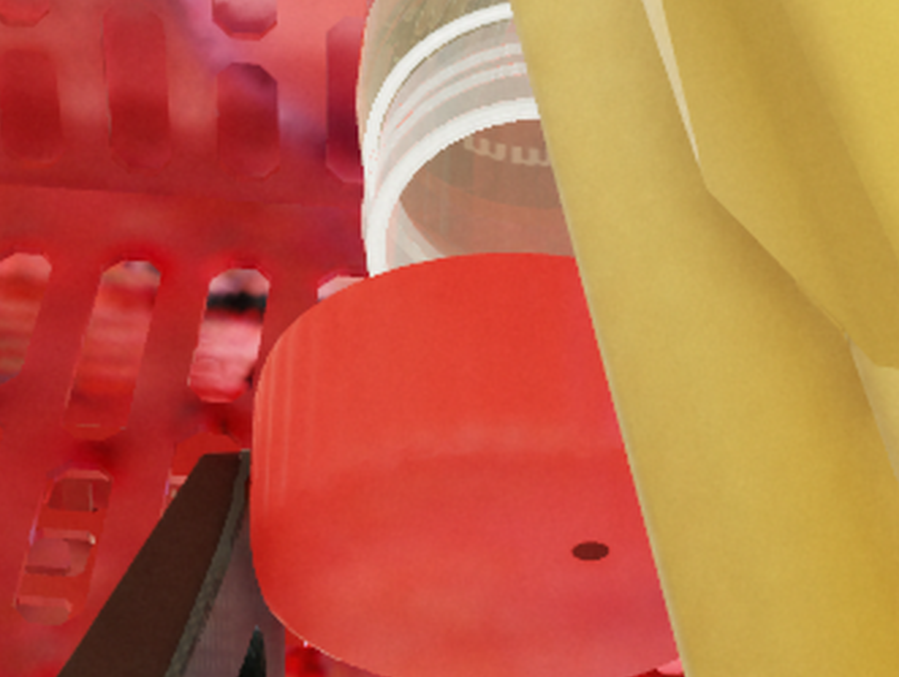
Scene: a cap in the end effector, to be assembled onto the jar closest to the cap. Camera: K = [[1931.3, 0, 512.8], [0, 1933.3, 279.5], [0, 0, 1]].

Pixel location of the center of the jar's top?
[548, 258]
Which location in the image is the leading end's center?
[508, 409]
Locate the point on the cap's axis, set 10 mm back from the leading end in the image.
[509, 510]
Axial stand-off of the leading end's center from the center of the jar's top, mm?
22 mm
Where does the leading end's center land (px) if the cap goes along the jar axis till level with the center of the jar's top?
[511, 255]
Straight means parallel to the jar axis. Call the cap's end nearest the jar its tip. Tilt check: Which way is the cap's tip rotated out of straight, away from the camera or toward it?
The tip is rotated 14° toward the camera.
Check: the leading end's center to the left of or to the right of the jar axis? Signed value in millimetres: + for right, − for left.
-3
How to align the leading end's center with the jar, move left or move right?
Right
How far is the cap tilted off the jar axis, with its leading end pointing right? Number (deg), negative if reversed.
-1
